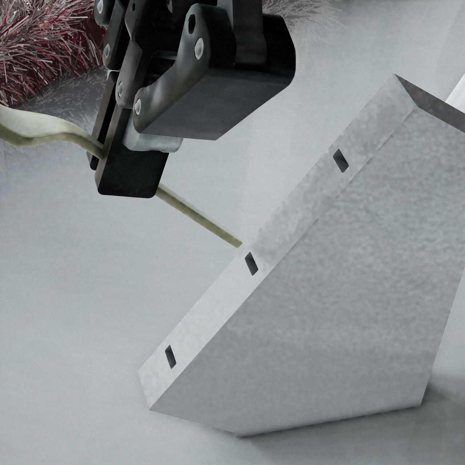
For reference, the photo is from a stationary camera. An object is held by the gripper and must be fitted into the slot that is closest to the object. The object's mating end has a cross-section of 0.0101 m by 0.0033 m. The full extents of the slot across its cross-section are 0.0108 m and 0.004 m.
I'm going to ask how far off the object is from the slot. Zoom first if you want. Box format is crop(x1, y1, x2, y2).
crop(150, 160, 300, 310)
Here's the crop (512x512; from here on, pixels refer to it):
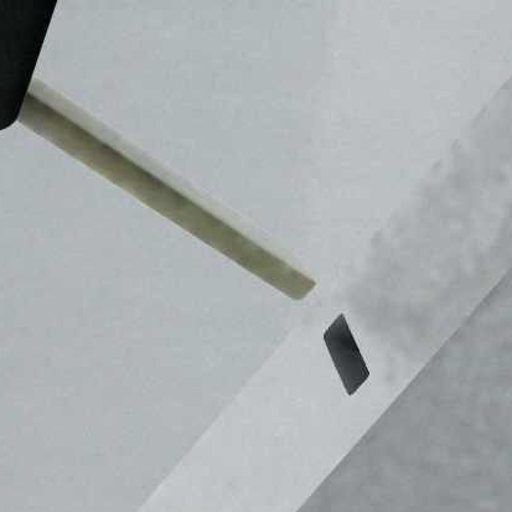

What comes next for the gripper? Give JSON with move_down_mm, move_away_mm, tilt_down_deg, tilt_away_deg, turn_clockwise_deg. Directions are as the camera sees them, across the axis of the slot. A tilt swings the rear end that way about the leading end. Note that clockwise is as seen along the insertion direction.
{"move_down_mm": 6.4, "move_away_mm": -1.9, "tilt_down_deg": 9, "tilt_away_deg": 5, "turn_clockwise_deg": 11}

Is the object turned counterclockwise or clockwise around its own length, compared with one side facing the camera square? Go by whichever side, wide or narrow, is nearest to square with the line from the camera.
Clockwise

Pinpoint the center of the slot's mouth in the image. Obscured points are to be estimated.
(345, 355)

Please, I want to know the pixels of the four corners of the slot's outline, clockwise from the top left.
(341, 311), (370, 374), (349, 398), (321, 335)

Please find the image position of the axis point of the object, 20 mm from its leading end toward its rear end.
(176, 197)

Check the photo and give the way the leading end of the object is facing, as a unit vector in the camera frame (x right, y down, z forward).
[0.64, 0.42, 0.64]

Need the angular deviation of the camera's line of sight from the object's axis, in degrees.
49

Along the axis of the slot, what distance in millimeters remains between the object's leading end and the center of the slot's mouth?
10 mm

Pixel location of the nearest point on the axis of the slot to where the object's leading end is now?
(280, 330)

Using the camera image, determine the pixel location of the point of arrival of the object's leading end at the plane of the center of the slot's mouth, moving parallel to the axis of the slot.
(356, 299)

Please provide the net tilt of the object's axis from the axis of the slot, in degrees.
10
